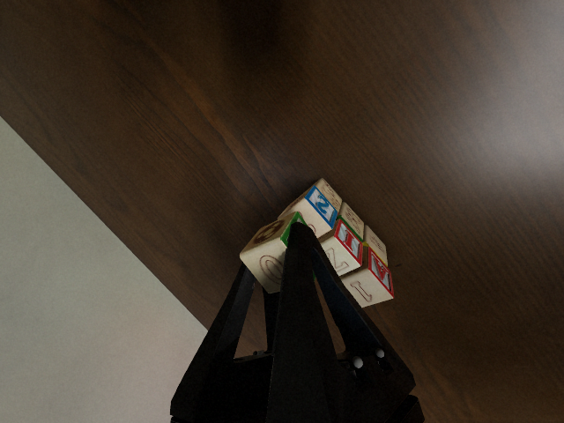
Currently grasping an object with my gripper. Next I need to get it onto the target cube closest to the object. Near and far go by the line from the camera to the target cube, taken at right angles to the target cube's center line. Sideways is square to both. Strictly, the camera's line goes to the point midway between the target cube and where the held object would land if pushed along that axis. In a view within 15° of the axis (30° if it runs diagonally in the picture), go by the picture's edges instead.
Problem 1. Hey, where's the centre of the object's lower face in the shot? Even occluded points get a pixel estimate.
(291, 237)

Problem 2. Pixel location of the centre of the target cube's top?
(302, 224)

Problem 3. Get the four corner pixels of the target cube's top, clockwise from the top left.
(276, 220), (304, 197), (332, 229), (301, 248)

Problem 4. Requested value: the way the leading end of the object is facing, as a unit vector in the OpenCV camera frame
[0.34, -0.45, 0.83]

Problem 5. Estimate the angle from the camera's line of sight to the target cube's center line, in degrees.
33°

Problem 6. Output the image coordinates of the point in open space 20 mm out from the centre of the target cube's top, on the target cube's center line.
(294, 239)

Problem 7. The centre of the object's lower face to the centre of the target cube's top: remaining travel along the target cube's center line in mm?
19 mm

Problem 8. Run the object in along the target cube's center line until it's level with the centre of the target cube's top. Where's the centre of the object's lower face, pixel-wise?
(299, 224)

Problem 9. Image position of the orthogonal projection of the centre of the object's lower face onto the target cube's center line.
(294, 238)

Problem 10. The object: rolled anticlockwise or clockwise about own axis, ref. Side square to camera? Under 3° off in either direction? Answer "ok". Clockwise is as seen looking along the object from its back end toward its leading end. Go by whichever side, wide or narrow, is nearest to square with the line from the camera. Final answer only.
Clockwise

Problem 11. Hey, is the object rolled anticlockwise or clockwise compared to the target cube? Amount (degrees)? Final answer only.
Clockwise, 10°

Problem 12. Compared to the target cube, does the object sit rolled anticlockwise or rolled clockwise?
Clockwise

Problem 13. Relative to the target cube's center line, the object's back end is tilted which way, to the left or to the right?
Right

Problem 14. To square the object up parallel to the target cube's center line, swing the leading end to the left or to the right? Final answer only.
Right
